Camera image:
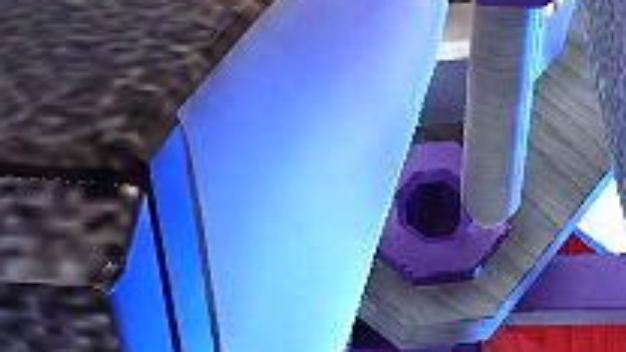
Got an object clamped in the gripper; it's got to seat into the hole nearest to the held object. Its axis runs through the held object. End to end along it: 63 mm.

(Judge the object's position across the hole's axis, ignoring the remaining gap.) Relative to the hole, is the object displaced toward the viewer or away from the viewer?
Toward the viewer
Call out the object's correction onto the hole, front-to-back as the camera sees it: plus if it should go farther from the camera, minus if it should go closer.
+2.8 mm
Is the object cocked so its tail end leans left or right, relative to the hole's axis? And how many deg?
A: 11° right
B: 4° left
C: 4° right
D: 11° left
B
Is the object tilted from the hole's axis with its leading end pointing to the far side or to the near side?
near side
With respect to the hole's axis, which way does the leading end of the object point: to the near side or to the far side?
near side
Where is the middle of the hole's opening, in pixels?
(435, 205)
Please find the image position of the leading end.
(488, 215)
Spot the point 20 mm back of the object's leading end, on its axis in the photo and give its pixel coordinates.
(498, 107)
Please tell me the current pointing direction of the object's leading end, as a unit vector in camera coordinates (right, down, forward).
[-0.03, 0.62, 0.78]
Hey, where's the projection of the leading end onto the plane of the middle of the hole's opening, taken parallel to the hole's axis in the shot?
(483, 235)
